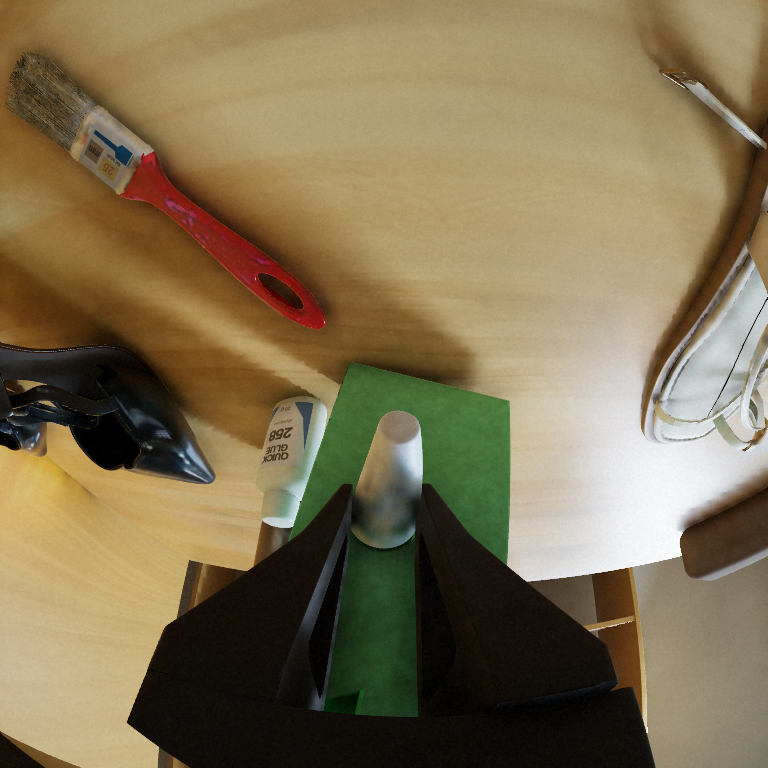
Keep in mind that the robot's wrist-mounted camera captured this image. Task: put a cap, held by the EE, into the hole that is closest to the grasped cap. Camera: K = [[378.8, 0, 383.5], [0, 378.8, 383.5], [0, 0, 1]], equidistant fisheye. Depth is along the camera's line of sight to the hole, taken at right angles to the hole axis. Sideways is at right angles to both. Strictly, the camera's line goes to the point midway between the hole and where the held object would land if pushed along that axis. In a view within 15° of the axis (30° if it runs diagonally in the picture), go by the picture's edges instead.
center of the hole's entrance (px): [382, 515]
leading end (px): [382, 518]
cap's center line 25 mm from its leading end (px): [388, 488]
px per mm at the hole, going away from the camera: 2.5
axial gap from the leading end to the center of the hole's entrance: 9.7 mm
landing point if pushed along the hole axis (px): [379, 527]
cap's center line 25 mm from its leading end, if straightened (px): [395, 488]

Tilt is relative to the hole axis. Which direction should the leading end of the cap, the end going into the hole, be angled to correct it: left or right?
left

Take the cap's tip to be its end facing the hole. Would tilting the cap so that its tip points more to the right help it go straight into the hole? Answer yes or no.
no

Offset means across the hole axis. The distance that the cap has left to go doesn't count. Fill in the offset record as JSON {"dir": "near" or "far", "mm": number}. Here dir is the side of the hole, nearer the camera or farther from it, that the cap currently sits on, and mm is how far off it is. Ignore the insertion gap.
{"dir": "near", "mm": 4.7}

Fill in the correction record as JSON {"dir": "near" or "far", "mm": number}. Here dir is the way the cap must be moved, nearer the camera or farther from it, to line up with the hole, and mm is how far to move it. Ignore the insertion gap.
{"dir": "far", "mm": 4.7}
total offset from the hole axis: 4.7 mm
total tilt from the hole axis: 4°
